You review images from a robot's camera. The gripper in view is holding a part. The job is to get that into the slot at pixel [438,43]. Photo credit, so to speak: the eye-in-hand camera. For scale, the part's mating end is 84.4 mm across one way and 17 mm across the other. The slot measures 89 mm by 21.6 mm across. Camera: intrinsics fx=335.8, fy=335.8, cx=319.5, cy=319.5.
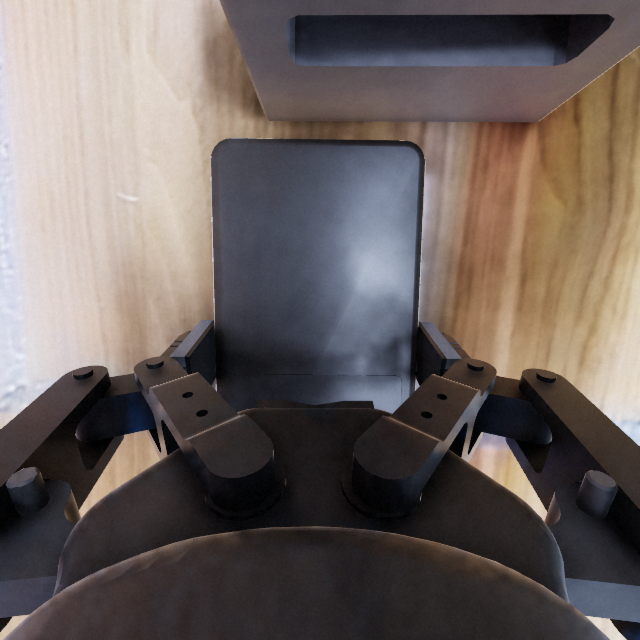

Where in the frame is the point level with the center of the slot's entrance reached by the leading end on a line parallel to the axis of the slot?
[319, 101]

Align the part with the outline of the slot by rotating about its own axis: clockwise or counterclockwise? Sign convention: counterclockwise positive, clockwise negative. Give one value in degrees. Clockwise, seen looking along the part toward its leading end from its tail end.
2

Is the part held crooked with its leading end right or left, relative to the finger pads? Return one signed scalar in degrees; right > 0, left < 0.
0

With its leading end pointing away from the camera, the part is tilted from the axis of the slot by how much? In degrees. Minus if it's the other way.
1

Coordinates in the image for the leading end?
[318, 143]

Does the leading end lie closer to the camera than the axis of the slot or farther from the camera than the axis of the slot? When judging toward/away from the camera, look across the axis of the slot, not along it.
farther

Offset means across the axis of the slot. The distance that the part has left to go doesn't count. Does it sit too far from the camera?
Yes.

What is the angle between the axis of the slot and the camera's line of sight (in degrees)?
59

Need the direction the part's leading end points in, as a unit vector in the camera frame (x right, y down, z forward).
[0.01, -0.99, -0.11]

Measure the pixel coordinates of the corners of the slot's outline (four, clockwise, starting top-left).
[282, 15], [624, 14], [566, 66], [291, 66]

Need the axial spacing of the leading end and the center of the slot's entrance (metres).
0.016

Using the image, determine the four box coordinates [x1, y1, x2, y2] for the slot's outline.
[282, 14, 624, 66]

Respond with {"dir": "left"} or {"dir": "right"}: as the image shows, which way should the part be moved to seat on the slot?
{"dir": "right"}
